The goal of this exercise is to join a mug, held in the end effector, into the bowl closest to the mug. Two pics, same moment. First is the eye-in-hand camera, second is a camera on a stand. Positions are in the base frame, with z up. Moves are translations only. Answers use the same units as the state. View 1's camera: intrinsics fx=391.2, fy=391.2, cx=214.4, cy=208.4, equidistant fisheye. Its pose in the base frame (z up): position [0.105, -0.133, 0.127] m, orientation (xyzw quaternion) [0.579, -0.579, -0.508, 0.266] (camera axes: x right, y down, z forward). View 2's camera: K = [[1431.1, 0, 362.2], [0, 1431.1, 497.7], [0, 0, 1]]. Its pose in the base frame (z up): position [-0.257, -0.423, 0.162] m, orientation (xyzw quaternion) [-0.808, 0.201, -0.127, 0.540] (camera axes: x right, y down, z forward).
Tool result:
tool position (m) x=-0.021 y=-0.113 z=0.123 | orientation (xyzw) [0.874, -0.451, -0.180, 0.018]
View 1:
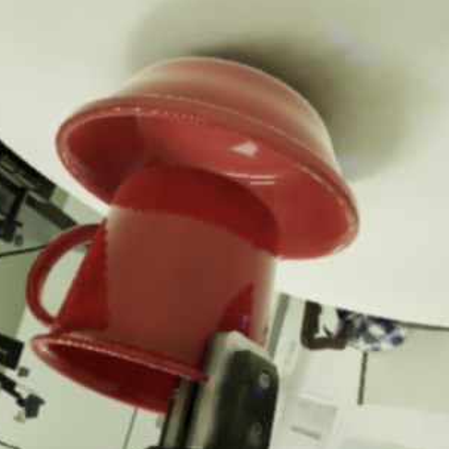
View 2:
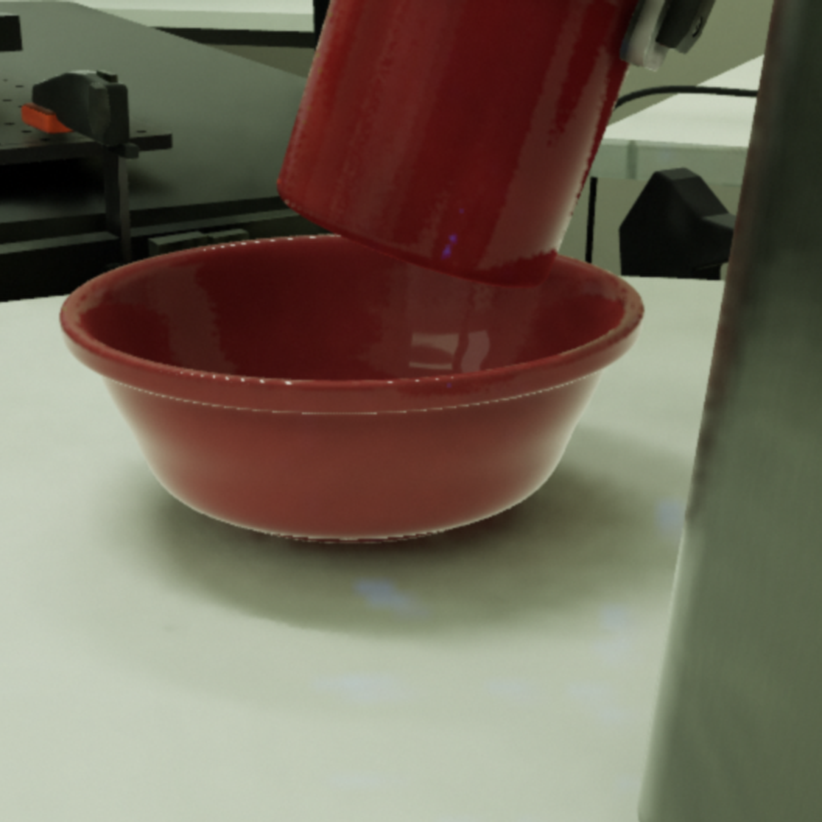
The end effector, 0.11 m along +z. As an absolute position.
x=-0.021 y=-0.113 z=0.233
